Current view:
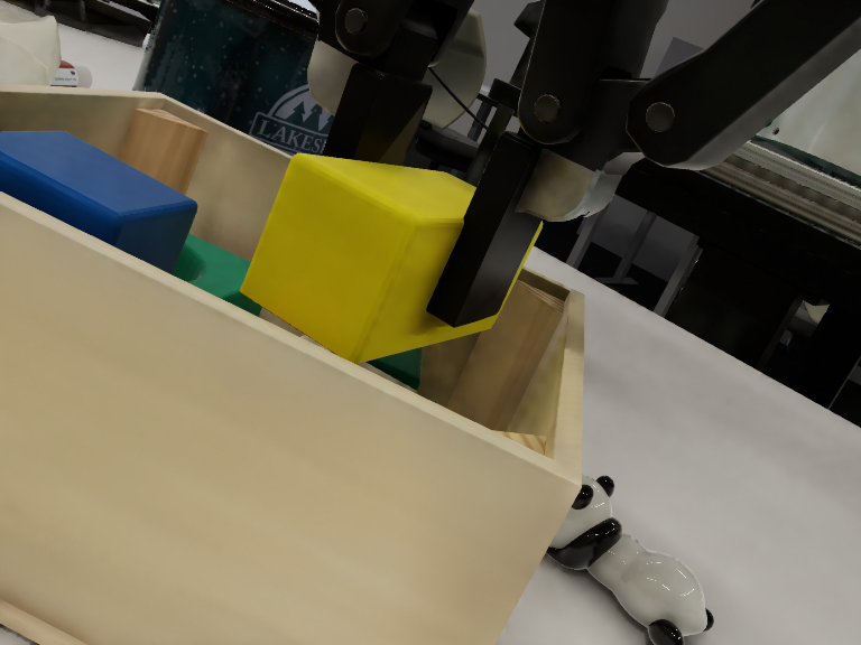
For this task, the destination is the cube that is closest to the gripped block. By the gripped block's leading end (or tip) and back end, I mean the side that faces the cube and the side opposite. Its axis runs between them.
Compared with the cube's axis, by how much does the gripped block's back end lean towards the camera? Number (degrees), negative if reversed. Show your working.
If it were straight, the gripped block would be seen about 73° from end-on
It's seen about 71° from end-on
Its back end leans 73 - 71 = 2° closer to the camera, so its leading end points farther from the camera
=> 2
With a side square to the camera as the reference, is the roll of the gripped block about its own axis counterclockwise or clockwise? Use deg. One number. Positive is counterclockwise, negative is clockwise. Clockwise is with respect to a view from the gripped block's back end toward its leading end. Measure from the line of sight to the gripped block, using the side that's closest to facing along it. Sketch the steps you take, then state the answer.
Across its leading end, its midline runs from (326, 281) to (433, 346)
Square to the camera, that would run from (314, 286) to (442, 339)
So it's rolled about 26° clockwise
=> -26
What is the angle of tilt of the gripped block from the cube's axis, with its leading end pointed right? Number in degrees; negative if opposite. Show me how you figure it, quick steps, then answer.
Leading end at (378, 312)
20 mm back along its center line: (413, 226)
If it were straight, that would be at (416, 226)
The difference has a component of 2.0 px left
At about 4.92 px/mm, that's 2.0 / 4.92 = 0.4 mm
Its back end leans asin(0.4 / 20) = 1° that way, so its leading end points right
=> 1
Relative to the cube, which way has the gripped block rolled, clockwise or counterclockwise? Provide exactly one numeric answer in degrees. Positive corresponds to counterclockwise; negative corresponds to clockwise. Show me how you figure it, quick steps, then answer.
Across its leading end, its midline runs from (326, 281) to (433, 346)
Matched to the cube, that would run from (320, 282) to (438, 344)
So it's rolled about 9° clockwise
=> -9
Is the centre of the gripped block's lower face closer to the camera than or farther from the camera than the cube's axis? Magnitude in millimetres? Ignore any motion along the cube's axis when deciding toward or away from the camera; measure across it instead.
2.8 mm closer
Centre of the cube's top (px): (339, 374)
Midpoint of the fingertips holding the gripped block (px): (396, 278)
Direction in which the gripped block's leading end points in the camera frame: [-0.38, 0.87, 0.31]
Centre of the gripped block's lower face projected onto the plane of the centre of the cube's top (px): (347, 382)
